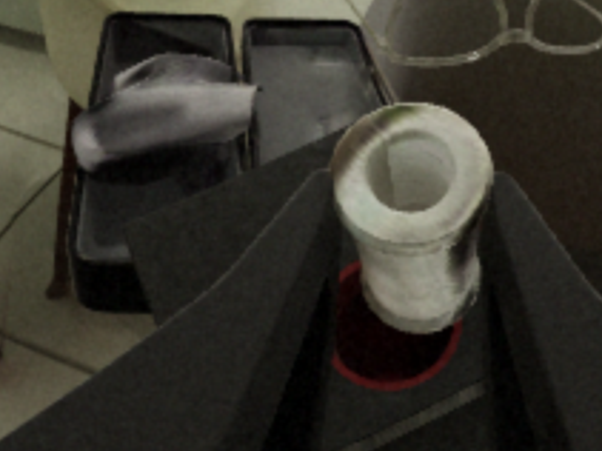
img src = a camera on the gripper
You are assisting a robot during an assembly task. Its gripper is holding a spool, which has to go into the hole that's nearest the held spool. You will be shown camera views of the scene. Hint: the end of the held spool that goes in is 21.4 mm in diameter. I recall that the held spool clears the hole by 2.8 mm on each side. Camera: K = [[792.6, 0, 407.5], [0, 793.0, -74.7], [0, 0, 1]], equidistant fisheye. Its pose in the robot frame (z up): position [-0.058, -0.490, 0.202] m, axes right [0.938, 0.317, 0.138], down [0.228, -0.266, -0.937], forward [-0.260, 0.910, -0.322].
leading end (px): [421, 278]
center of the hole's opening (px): [388, 320]
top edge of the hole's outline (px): [389, 260]
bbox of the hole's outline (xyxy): [324, 260, 453, 382]
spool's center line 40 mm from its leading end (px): [409, 200]
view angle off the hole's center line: 13 deg

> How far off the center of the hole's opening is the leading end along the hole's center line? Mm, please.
Can't tell exactly when looking along the axis: about 19 to 37 mm. A side view would help.
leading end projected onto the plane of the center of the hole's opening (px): [425, 307]

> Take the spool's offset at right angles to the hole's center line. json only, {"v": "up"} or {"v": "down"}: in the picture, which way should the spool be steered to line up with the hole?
{"v": "down"}

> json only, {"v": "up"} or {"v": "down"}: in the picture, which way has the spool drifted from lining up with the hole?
{"v": "up"}

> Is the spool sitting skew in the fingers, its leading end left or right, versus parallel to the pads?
right

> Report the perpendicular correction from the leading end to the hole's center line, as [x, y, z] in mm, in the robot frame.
[-6.3, -4.4, -2.8]

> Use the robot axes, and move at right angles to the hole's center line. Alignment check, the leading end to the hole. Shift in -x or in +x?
-x

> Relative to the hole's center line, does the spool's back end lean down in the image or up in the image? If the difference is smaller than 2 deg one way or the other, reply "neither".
neither

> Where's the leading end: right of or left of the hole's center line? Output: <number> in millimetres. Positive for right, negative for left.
7.7

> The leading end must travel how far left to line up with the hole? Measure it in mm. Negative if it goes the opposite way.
7.7

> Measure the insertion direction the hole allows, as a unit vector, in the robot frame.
[0.00, 0.53, -0.85]
